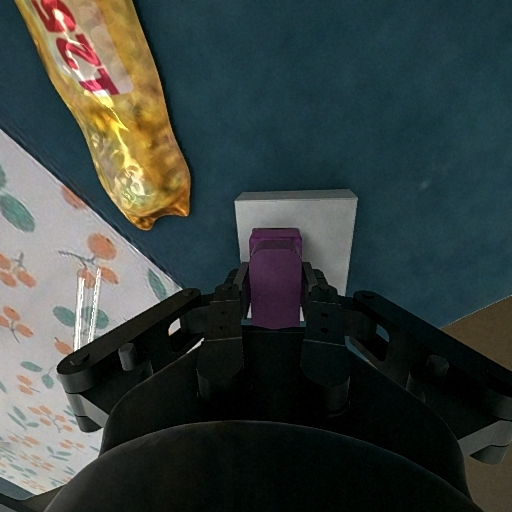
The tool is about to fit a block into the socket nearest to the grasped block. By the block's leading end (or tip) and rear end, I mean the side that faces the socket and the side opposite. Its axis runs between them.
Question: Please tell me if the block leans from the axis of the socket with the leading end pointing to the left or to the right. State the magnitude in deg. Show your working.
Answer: Leading end at x=275, y=272
30 mm back along its center line: x=275, y=293
If it were straight, that would be at x=271, y=298
The difference has a component of 3.2 px to the right
At about 1.7 px/mm, that's 3.2 / 1.7 = 1.9 mm
Its rear end leans asin(1.9 / 30) = 4° that way, so its leading end points to the left
Final answer: 4 degrees left
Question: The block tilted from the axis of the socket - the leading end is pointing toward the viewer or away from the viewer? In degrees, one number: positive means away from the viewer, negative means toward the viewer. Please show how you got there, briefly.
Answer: If it were straight, the block would be seen about 31° from end-on
It's seen about 24° from end-on
Its rear end leans 31 - 24 = 7° toward the viewer, so its leading end points away from the viewer
Final answer: 7
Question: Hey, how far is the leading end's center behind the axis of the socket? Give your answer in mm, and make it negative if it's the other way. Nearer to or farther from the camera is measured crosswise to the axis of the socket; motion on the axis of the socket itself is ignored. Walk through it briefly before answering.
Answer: Leading end at x=275, y=272, socket at x=276, y=269
Gap along the axis ≈ 5.2 mm
Pushed straight in, it lands at x=276, y=269
Its miss has a component of 0.0 px toward the viewer
Scale that way ≈ 1.19 px/mm
Offset = 0.0 / 1.19 = 0.0 mm
Final answer: 0.0
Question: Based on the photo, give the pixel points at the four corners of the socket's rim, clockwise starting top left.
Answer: x=251, y=227, x=300, y=227, x=298, y=305, x=257, y=303
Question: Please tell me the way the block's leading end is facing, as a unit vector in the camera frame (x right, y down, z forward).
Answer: [0.08, -0.33, 0.94]
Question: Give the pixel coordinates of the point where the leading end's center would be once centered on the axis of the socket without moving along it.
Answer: x=275, y=272
